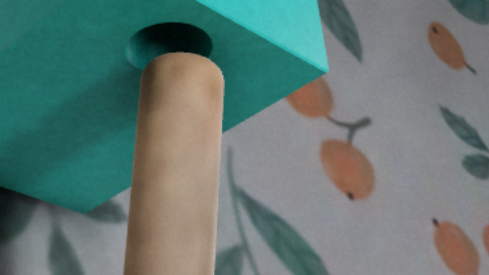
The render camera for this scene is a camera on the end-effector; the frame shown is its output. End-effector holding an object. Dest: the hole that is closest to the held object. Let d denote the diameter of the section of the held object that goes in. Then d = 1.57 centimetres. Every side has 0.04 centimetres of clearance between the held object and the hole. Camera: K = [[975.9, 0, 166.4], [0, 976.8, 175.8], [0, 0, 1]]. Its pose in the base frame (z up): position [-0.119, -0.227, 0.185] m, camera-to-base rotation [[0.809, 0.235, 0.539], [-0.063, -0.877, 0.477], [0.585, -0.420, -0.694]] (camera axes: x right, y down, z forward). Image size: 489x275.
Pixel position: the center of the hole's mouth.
(168, 49)
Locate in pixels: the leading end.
(183, 61)
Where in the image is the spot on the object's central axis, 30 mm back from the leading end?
(173, 208)
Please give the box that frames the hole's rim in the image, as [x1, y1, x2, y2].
[125, 22, 212, 74]
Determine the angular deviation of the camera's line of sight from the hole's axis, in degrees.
54.2°
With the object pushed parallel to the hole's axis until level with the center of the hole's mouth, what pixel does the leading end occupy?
(183, 55)
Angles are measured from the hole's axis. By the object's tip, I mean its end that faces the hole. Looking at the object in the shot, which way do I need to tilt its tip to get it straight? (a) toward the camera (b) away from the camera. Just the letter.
b
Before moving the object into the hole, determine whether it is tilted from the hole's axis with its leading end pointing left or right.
Right
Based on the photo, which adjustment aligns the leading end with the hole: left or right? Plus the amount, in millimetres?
Left, 3 mm
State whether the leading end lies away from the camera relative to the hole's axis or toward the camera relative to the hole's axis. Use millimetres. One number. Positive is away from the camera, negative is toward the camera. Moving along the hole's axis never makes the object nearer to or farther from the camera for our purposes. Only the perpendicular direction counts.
2
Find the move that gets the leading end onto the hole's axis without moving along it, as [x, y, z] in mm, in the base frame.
[-3.6, 0.0, 0.2]
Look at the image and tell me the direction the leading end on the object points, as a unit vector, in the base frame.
[0.04, 0.99, 0.16]
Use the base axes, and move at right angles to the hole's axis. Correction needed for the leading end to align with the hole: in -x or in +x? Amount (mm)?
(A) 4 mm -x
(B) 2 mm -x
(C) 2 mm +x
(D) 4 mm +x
A
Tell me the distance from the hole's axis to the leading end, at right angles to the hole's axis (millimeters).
4 mm
